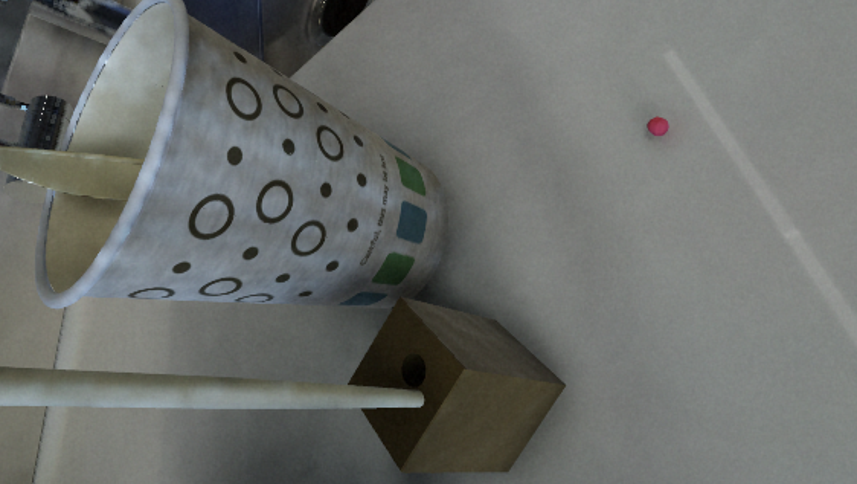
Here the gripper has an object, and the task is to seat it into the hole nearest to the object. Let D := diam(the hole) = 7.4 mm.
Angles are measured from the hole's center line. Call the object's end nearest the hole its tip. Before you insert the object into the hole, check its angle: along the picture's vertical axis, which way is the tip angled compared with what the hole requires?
Up
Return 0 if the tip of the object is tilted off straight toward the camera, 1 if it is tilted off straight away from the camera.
0
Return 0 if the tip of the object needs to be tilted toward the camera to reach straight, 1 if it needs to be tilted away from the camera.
1
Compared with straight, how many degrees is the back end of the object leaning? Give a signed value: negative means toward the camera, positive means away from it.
+5.4°
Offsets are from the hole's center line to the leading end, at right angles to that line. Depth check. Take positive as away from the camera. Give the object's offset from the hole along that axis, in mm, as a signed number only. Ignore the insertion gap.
-4.9
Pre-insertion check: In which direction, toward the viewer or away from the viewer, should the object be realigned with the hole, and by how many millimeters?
Away from the viewer, 4.9 mm
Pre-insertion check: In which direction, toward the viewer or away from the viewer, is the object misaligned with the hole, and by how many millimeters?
Toward the viewer, 4.9 mm
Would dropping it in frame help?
No
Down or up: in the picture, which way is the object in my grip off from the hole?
down
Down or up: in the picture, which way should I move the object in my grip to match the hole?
up
